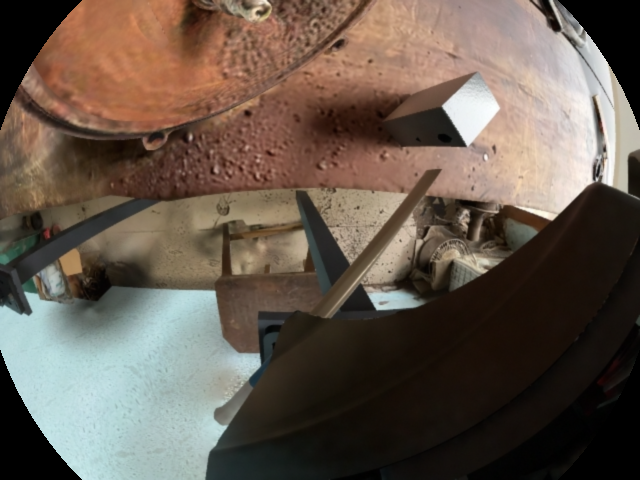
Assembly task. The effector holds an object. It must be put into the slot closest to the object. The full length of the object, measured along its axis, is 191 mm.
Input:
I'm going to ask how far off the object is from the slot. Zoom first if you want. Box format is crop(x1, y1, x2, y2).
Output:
crop(380, 100, 520, 240)
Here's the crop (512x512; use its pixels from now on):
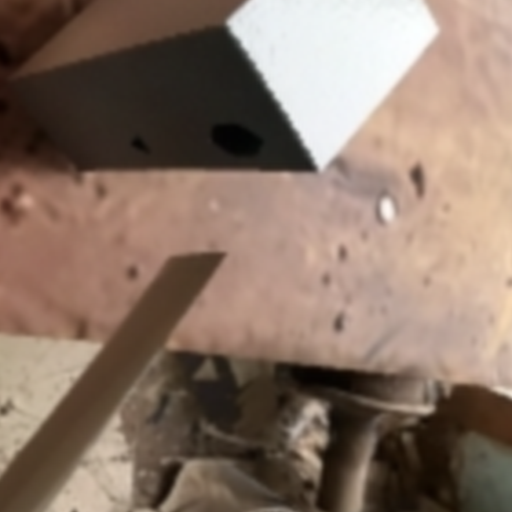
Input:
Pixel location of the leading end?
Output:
(197, 254)
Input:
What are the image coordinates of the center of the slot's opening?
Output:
(235, 140)
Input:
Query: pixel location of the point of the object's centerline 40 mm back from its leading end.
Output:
(52, 454)
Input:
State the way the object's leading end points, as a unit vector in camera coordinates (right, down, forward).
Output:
[0.64, -0.77, 0.06]
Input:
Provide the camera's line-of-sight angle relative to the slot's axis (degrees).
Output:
59°
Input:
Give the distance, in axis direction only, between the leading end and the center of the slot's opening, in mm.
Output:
18.4 mm
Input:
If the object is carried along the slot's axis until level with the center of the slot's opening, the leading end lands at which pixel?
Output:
(266, 179)
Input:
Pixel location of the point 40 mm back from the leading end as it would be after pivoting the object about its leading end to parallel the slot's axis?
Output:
(19, 440)
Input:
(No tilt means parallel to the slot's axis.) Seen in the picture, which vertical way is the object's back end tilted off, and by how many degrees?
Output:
Down, 6°
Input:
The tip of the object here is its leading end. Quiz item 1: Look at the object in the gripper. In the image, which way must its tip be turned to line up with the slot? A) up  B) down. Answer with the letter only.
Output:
B
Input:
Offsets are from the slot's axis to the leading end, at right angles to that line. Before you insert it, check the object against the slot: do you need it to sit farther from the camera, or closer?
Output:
Closer
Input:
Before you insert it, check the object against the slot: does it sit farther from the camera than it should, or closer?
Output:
Farther
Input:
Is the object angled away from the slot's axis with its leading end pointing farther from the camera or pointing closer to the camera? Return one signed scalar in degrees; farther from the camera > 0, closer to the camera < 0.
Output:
+11
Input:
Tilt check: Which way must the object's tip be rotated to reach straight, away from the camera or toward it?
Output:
The tip must be rotated 11° toward the camera.
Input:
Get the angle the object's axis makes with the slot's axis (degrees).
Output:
13°
